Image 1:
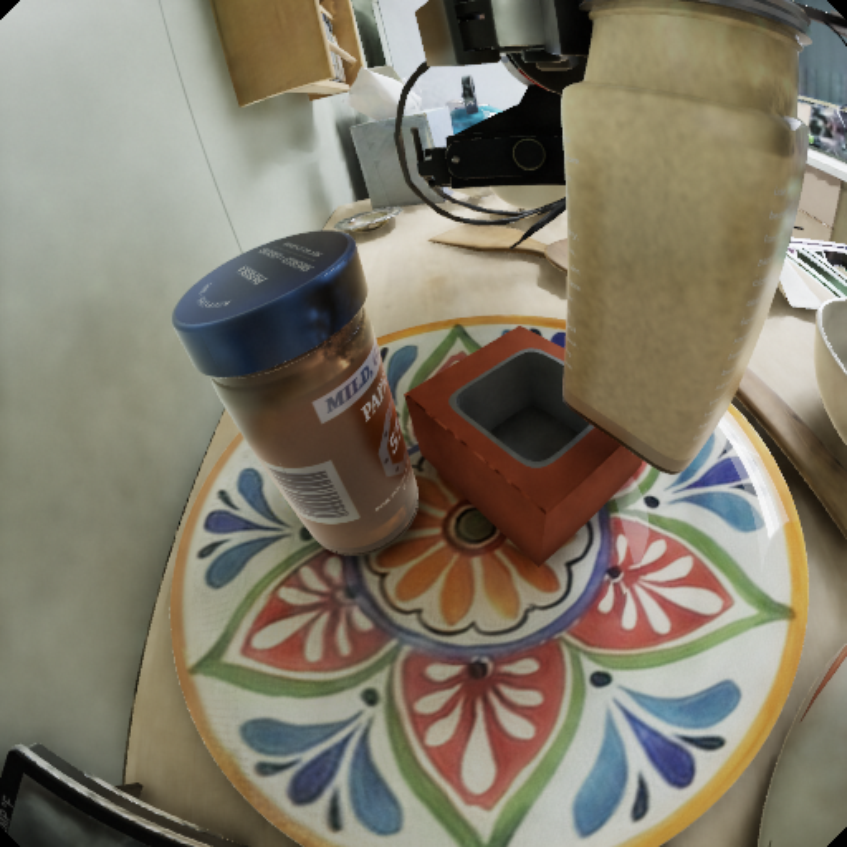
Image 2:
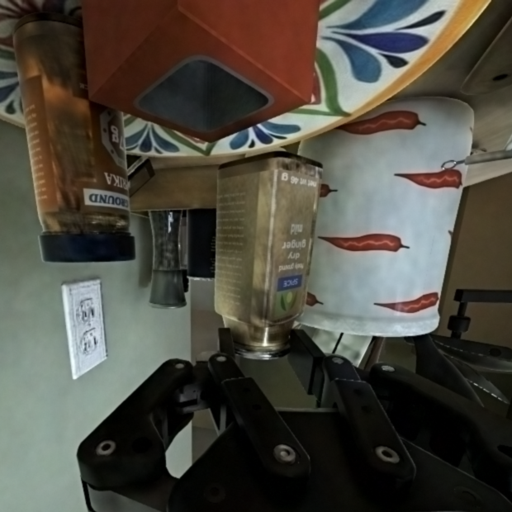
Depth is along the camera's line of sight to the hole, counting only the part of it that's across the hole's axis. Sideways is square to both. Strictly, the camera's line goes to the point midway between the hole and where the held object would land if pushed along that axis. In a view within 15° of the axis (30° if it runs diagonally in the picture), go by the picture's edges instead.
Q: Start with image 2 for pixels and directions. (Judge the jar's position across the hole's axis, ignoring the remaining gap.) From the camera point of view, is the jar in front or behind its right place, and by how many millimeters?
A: Behind, 23.3 mm
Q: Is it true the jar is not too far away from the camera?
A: No
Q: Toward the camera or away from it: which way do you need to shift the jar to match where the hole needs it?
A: Toward
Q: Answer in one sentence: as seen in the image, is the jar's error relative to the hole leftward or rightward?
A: Its error is rightward.
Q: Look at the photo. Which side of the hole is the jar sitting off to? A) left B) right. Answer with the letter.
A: B
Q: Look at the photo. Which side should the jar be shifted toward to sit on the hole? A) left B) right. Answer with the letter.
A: A
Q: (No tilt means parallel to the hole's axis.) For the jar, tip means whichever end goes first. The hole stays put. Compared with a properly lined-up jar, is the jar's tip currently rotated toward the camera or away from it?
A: The tip is rotated 4° toward the camera.
